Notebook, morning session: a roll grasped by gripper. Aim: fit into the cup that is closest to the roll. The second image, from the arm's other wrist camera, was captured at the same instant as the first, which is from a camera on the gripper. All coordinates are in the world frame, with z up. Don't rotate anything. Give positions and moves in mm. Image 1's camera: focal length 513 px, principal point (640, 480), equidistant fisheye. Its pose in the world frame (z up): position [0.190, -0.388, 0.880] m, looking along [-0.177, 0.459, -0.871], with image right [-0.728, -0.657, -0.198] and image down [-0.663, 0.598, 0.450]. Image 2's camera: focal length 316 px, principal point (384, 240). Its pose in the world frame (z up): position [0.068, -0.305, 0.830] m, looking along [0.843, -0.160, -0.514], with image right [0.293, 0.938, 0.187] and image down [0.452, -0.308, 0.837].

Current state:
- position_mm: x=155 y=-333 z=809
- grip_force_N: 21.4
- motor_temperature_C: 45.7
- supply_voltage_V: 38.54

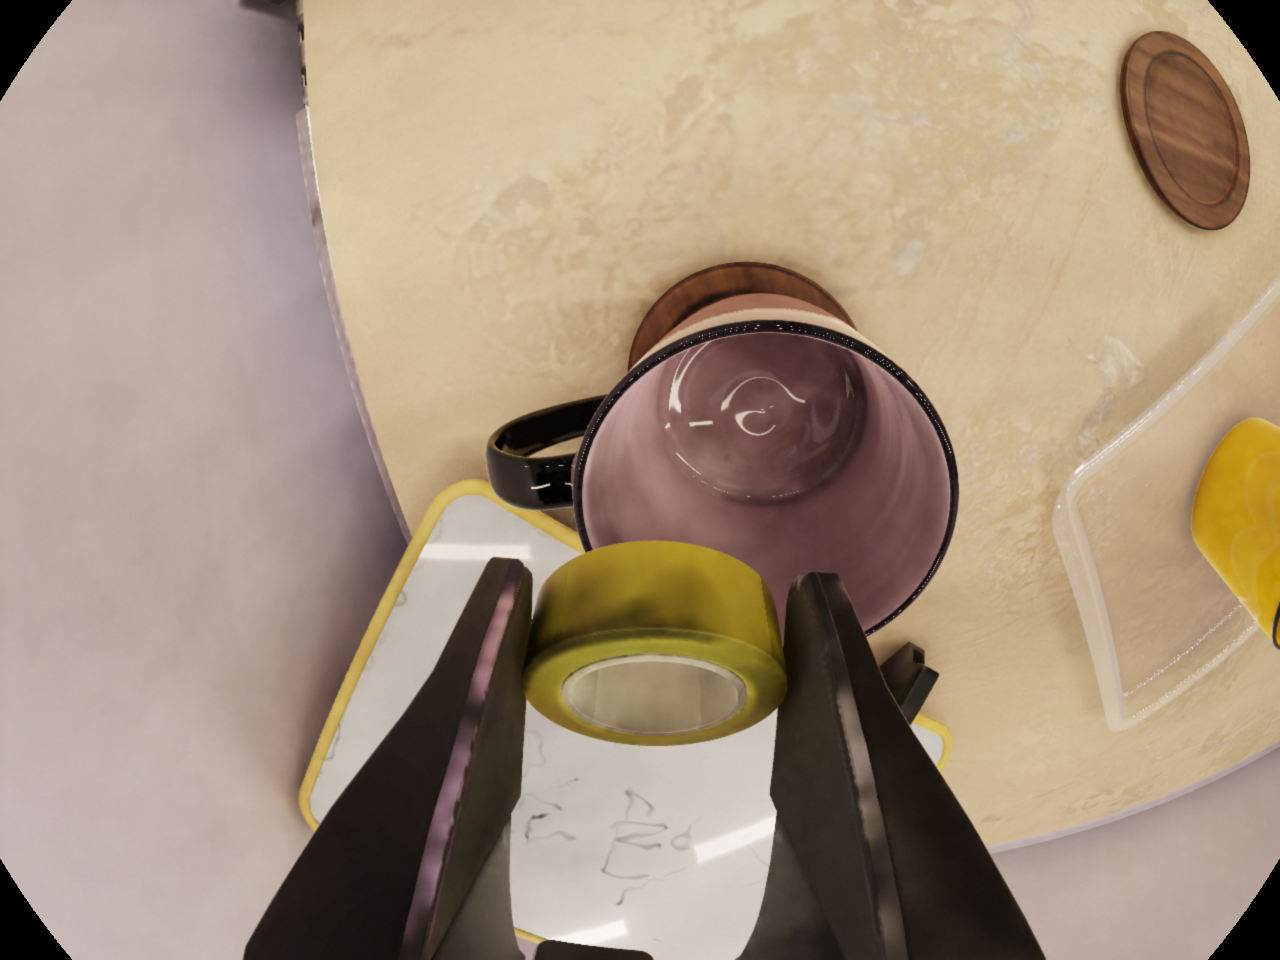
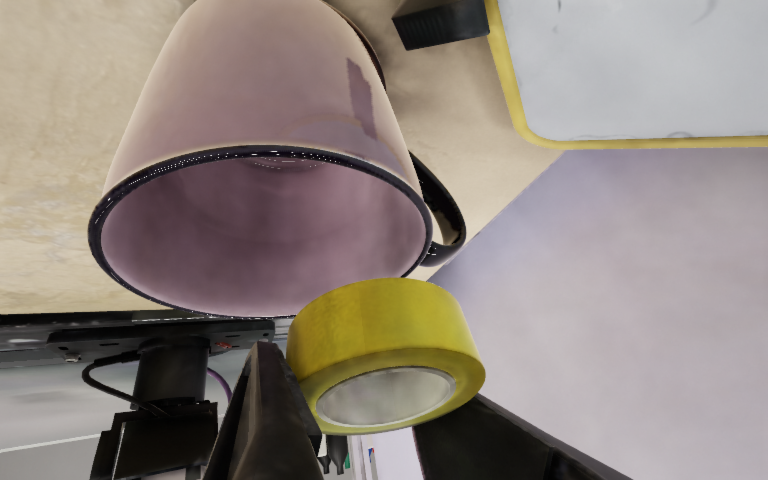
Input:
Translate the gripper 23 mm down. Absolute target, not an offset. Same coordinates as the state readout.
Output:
x=155 y=-333 z=786
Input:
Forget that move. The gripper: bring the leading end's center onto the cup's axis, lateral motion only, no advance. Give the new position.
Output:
x=146 y=-354 z=809
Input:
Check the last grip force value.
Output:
21.4 N
